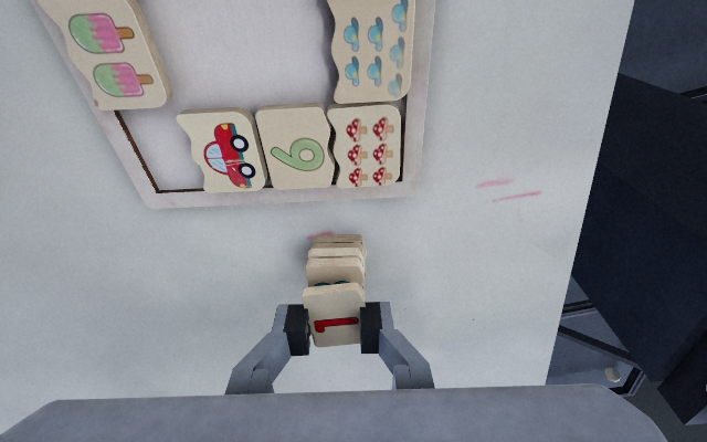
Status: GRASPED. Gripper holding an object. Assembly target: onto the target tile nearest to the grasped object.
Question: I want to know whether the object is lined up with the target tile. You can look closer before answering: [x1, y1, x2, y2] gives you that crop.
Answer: [270, 220, 410, 360]
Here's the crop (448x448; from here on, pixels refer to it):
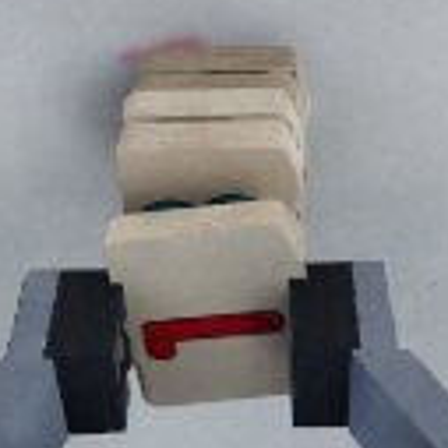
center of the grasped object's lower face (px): (218, 293)
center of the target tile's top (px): (214, 227)
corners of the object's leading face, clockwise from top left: (104, 216), (297, 195), (320, 361), (148, 379)
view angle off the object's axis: 46°
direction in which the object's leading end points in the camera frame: [-0.02, -0.50, 0.86]
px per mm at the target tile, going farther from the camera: 4.1
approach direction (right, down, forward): [-0.01, -0.62, 0.79]
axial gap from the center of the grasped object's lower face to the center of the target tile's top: 9.8 mm
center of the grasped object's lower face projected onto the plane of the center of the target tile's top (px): (220, 241)

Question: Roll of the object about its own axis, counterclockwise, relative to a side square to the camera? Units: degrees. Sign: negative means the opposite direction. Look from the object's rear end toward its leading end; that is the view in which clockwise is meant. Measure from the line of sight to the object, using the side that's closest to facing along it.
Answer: 10

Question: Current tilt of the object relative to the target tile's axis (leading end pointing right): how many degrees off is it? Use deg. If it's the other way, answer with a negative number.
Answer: 0

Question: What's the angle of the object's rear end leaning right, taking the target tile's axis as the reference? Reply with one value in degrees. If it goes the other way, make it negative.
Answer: 0

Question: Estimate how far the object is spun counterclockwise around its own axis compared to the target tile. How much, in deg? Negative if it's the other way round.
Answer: 6

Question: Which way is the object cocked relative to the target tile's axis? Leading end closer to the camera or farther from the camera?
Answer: farther

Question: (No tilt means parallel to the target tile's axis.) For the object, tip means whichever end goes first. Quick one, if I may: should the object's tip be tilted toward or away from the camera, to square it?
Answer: Toward

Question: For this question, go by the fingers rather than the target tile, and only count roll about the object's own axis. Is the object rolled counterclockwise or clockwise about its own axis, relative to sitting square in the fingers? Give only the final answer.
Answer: counterclockwise

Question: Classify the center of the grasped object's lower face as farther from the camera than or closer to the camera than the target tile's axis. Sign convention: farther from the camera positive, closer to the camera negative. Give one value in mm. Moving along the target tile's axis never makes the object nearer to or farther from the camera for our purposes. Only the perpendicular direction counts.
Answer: 3.6

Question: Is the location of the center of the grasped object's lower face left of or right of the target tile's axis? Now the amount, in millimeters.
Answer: right, 1.0 mm

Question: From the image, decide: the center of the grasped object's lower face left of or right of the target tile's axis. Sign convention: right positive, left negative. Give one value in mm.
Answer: 1.0
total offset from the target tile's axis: 3.7 mm
